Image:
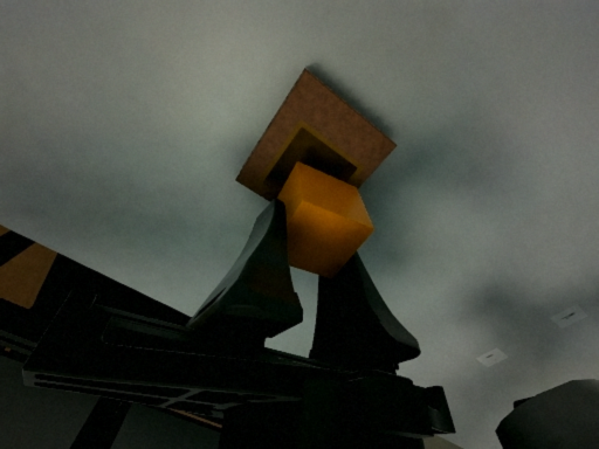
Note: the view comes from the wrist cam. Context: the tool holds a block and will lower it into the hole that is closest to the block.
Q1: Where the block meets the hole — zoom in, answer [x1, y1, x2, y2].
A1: [180, 70, 430, 320]
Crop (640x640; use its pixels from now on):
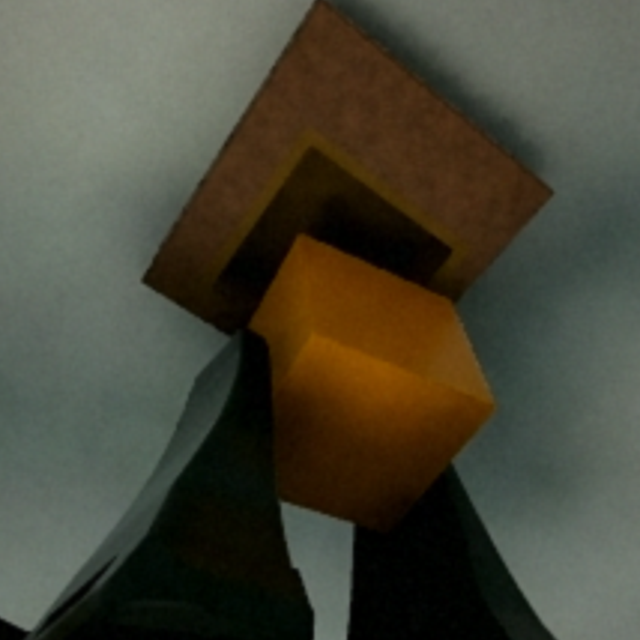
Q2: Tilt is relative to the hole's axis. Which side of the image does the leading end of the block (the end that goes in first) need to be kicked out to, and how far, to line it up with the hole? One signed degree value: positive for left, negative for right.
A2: -3.0°
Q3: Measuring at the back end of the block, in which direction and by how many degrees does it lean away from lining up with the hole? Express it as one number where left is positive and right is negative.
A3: -3.0°
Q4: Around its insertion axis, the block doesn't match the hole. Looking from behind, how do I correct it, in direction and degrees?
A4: Clockwise by 8.2°
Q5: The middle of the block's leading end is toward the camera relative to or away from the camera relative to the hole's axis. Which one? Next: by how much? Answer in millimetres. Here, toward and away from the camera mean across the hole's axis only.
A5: Away, 14.6 mm
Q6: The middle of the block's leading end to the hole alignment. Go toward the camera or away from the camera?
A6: Toward
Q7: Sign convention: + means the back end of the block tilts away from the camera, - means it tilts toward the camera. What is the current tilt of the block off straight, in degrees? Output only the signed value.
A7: +7.8
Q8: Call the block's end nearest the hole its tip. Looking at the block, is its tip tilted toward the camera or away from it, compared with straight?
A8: toward
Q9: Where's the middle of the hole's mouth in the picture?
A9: (330, 270)
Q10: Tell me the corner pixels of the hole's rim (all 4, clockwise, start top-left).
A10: (310, 142), (454, 251), (346, 376), (209, 289)
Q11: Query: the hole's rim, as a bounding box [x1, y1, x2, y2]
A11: [209, 142, 454, 376]
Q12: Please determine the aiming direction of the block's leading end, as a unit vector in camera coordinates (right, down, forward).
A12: [-0.06, -0.62, 0.78]
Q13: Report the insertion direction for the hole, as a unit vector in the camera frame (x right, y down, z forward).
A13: [0.00, -0.52, 0.86]
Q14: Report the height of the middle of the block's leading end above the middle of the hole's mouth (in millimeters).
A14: 4.2 mm
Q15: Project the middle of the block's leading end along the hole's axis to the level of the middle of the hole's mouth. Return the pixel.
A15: (334, 326)
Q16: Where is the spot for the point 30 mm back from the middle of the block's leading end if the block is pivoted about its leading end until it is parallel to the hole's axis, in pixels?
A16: (340, 399)
